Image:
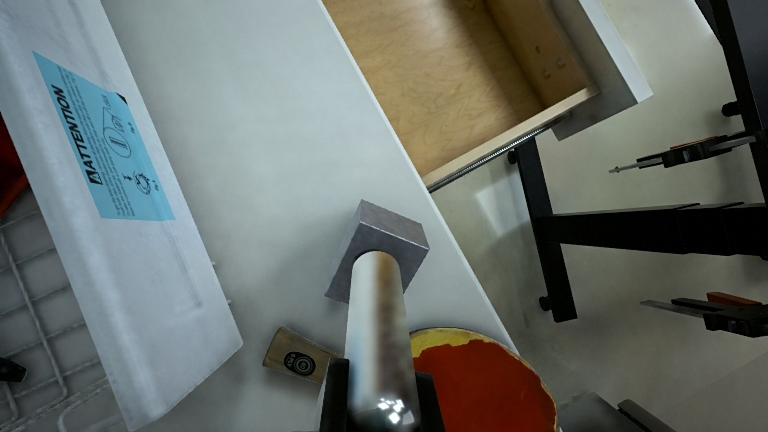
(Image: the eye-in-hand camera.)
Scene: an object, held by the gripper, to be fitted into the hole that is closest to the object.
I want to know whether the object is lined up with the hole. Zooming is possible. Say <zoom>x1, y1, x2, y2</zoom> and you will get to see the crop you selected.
<zoom>250, 180, 500, 430</zoom>
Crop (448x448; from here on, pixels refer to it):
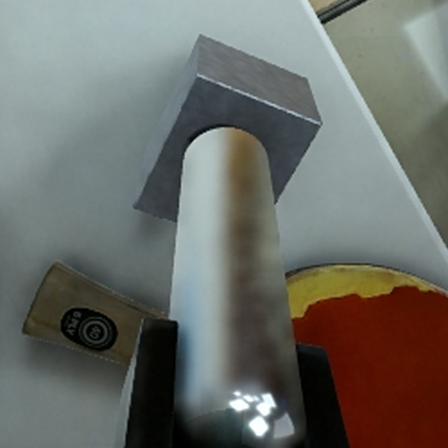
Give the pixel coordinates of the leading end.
[225, 161]
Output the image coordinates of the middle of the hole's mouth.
[220, 159]
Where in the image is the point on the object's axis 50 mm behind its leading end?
[229, 283]
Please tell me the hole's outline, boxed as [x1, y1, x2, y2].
[179, 123, 261, 193]
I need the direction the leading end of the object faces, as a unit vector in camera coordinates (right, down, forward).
[-0.04, -0.41, 0.91]
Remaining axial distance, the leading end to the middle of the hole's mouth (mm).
19 mm
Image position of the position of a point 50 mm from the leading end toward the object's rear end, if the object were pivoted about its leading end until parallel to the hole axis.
[228, 282]
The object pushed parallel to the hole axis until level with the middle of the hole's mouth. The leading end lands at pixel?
[225, 129]
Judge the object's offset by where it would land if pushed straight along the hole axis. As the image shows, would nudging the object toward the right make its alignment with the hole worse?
Yes
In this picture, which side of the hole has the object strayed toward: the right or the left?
It has strayed toward the right.
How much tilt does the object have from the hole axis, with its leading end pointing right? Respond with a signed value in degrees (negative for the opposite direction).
0
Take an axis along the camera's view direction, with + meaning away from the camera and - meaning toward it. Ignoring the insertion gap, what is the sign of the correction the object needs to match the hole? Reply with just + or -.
+
